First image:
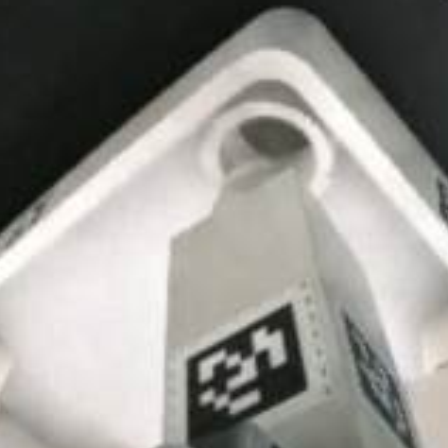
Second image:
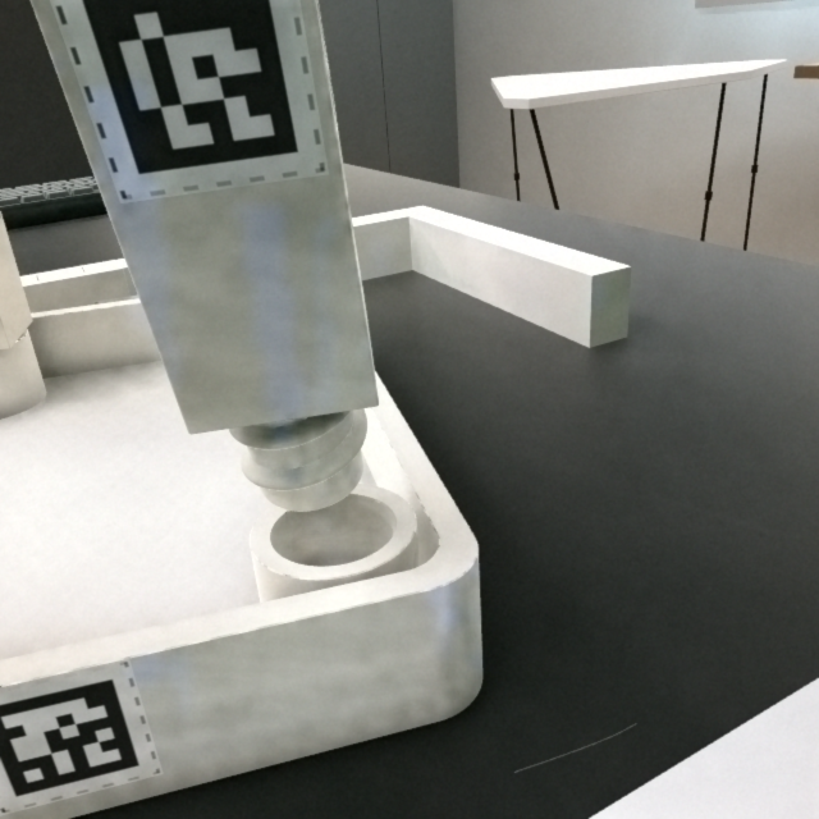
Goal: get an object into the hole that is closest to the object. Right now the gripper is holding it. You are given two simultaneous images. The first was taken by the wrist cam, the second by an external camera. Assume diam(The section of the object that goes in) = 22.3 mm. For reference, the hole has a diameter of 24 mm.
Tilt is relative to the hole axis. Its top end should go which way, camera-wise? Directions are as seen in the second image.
Away from the camera.
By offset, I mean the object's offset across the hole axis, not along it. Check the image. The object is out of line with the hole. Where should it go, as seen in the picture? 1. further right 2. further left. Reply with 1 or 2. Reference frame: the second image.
1
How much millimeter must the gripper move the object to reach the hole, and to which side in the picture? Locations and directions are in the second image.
2.6 mm to the right
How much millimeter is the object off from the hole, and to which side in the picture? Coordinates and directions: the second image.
2.6 mm to the left
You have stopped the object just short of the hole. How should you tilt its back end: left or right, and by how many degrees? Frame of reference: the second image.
Right, 4°
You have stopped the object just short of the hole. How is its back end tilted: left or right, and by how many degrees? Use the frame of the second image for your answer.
Left, 4°
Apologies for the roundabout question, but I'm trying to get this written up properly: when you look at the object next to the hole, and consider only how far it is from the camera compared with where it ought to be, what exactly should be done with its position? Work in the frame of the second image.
Move it closer to the camera
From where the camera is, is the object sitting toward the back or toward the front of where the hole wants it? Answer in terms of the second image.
back
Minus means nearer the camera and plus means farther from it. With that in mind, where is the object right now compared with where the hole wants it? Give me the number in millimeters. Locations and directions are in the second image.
+2.4 mm
